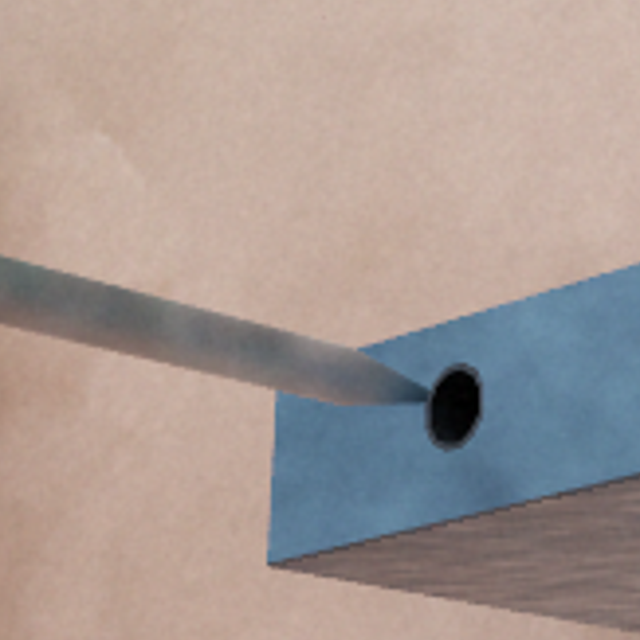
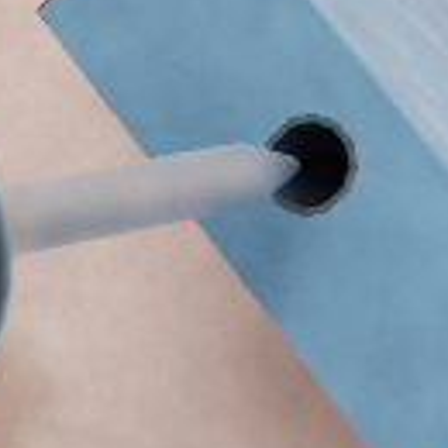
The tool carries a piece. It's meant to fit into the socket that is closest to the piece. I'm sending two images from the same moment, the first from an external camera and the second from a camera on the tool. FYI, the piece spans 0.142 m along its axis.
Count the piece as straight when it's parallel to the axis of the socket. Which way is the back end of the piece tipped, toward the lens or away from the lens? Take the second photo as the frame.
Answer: Toward the lens
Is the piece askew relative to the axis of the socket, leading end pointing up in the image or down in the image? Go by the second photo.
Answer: up
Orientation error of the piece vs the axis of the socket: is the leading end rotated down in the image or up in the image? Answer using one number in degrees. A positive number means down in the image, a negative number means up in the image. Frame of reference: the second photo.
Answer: -7
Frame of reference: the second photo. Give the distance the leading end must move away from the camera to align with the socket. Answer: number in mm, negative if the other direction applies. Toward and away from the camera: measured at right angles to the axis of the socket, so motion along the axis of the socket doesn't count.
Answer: 0
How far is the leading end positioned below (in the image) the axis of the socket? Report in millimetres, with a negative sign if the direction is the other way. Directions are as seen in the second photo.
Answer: 0
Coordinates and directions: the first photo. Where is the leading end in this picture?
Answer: (423, 395)
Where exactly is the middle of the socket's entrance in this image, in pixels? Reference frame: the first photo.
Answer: (454, 406)
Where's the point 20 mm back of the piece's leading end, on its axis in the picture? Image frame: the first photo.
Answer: (212, 347)
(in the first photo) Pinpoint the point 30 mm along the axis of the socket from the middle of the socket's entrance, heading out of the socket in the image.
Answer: (95, 316)
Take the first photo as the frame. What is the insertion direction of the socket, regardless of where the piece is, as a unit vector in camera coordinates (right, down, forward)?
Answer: [0.61, 0.27, 0.75]
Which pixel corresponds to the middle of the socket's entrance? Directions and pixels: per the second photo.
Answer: (308, 164)
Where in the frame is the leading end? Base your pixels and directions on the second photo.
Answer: (290, 165)
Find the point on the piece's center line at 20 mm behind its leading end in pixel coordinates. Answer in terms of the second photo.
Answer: (149, 196)
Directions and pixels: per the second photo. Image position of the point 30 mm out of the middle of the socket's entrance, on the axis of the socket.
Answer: (79, 142)
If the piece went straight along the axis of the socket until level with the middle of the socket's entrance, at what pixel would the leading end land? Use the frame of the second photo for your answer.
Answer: (313, 167)
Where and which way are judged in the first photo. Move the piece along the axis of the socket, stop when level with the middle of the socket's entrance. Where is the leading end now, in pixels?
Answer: (457, 404)
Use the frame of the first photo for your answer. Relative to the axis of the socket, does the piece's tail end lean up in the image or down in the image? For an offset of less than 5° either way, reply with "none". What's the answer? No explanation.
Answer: none
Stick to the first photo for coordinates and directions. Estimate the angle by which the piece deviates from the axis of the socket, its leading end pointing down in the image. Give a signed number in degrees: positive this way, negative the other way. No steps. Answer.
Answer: -1
